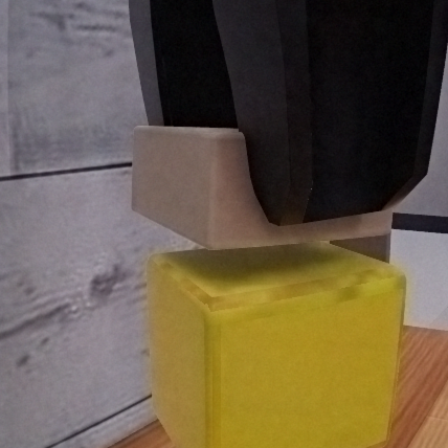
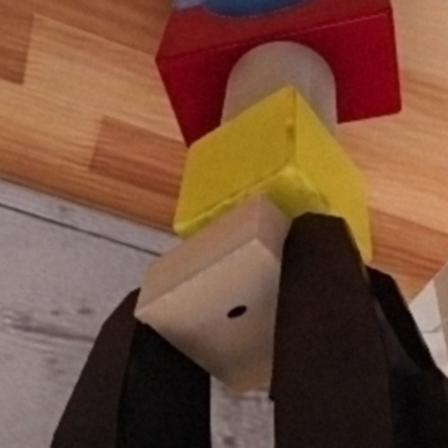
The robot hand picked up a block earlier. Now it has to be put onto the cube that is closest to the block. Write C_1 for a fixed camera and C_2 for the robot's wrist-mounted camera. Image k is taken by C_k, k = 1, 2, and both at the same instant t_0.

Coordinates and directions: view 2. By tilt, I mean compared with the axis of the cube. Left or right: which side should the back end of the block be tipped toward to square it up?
Right

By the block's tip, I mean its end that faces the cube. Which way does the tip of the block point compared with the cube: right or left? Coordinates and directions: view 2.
Right

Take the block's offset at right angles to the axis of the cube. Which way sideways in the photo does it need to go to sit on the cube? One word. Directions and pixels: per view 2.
right

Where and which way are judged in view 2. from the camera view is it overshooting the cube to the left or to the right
to the left

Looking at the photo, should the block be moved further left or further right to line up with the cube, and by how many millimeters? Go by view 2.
Further right, 3.6 mm

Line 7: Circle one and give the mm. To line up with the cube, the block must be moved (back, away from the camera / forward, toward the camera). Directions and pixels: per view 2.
Forward, toward the camera, 3.1 mm

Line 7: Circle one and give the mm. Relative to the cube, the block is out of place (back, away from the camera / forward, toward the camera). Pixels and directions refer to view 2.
Back, away from the camera, 3.1 mm

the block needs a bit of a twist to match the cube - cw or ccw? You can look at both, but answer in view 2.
cw

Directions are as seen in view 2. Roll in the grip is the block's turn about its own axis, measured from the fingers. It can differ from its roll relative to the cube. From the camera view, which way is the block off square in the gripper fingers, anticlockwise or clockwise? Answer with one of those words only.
anticlockwise

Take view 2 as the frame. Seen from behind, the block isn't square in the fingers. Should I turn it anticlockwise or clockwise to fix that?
clockwise

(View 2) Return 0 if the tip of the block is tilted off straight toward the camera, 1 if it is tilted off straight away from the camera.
1

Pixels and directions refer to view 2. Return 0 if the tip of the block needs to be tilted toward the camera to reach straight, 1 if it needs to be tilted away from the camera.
0

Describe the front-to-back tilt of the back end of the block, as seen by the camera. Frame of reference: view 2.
Leaning toward the camera
